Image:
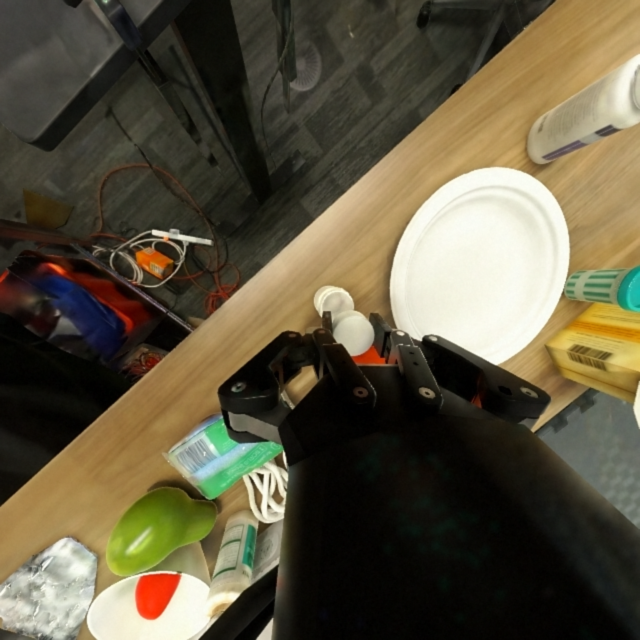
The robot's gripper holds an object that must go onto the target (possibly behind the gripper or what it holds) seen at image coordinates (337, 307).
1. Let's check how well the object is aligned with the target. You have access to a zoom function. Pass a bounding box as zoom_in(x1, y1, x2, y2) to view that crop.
zoom_in(290, 250, 400, 360)
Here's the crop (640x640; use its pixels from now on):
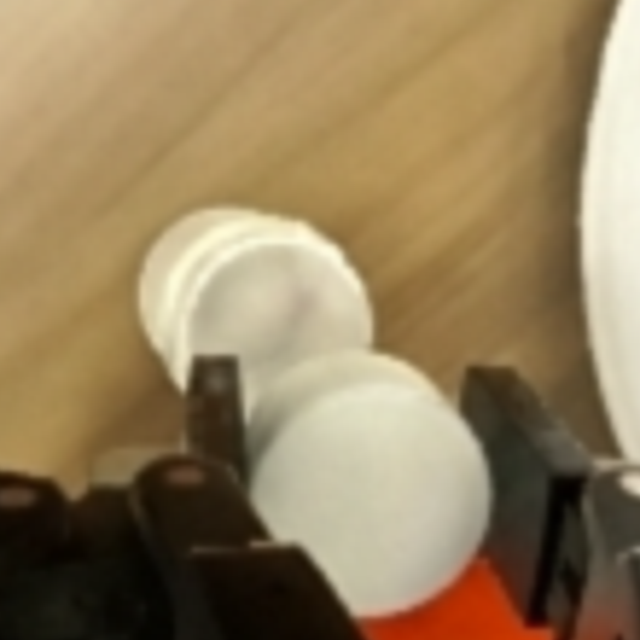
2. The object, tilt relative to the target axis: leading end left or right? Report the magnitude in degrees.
Right, 7°
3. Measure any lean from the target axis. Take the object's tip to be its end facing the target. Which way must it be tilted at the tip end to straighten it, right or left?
left
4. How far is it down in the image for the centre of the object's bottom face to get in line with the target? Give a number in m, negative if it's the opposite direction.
-0.0171
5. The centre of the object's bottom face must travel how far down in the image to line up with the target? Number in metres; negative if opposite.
-0.0171
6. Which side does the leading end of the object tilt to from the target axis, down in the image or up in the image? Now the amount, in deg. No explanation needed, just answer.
Up, 3°
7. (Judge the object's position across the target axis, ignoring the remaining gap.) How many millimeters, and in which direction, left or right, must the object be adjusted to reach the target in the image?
8.6 mm, left
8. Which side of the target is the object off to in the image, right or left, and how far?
Right, 8.6 mm
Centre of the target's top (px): (277, 334)
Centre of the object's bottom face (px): (347, 458)
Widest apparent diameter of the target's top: 198 px
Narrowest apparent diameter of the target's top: 186 px
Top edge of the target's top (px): (279, 234)
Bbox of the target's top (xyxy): [180, 235, 371, 430]
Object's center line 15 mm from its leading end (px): (365, 494)
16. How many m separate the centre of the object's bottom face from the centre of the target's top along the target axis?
Unclear from this far: roughly 0.0000 to 0.0140 m. A closer look would help.
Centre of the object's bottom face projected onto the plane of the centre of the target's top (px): (329, 442)
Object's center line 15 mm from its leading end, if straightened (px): (379, 488)
